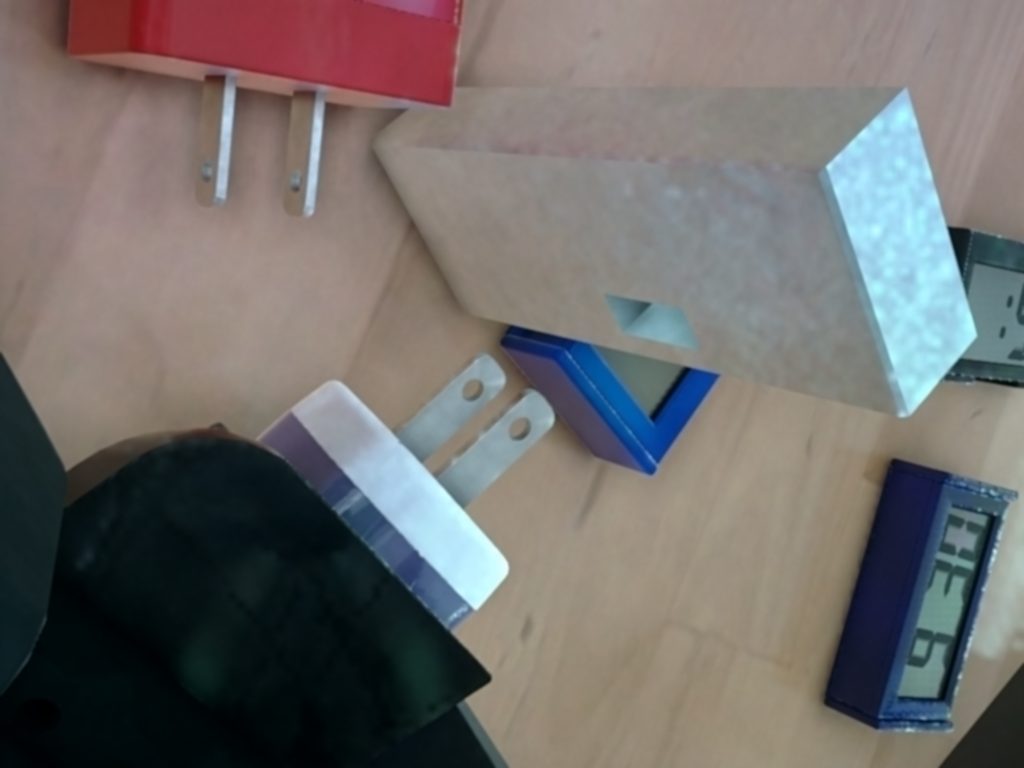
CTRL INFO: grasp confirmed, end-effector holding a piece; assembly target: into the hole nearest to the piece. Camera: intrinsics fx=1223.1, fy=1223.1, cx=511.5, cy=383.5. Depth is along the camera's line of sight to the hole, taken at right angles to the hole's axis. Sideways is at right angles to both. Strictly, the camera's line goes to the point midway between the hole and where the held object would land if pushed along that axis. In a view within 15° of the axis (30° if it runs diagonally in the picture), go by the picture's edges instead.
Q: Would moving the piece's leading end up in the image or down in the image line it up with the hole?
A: Down

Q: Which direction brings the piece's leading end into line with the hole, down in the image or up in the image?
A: Down

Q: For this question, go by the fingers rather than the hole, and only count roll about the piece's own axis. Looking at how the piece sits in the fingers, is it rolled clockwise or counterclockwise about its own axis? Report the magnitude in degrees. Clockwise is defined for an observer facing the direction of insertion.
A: Clockwise, 6.8°

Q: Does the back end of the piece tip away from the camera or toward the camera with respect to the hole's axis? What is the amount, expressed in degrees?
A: Away, 15.6°

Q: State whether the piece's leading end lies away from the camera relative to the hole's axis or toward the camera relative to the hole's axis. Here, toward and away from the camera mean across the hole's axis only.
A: Away

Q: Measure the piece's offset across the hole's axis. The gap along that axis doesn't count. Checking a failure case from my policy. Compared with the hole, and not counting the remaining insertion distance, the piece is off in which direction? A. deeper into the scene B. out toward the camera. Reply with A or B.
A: A
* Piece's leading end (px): [520, 382]
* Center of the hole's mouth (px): [651, 321]
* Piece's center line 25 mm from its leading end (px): [373, 517]
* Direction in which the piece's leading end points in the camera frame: [0.73, -0.67, 0.12]
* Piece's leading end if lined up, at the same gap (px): [555, 414]
